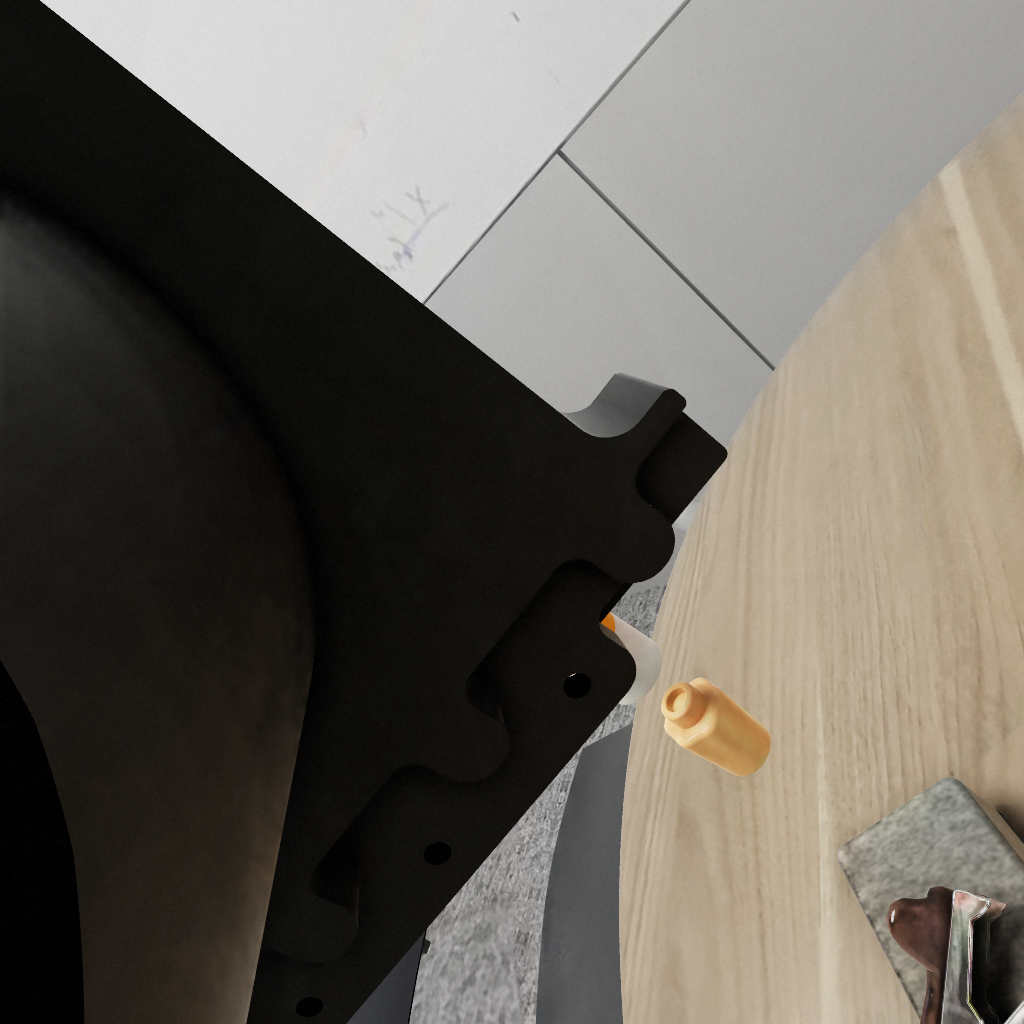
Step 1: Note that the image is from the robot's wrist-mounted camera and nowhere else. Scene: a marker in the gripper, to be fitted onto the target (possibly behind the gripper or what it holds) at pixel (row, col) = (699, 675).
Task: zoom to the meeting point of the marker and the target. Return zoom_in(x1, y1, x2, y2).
zoom_in(560, 590, 710, 740)
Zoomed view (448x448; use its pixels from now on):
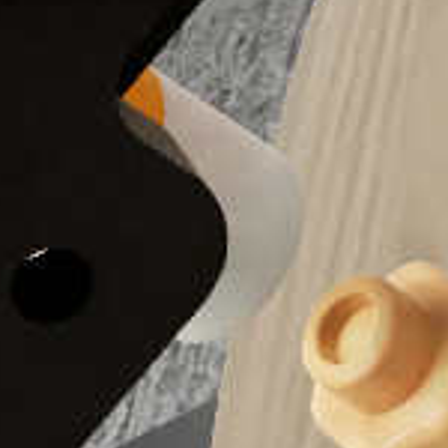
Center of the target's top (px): (346, 326)
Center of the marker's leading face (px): (224, 243)
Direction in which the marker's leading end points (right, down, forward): [0.75, 0.52, 0.40]
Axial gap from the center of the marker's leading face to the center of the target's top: 18 mm
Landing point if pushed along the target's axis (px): (372, 345)
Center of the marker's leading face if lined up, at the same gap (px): (201, 226)
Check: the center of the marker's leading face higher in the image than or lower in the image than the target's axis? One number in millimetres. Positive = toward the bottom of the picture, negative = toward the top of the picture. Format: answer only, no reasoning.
0
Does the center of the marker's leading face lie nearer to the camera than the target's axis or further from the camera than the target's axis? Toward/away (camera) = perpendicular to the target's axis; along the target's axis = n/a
Nearer
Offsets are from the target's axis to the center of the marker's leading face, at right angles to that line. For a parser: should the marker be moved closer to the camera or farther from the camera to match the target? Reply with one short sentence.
It should be moved farther from the camera.
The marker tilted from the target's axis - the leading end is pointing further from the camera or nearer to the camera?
Further
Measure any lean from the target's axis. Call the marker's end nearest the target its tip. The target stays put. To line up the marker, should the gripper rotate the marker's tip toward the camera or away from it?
Rotate the tip 3° toward the camera.
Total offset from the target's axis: 4 mm
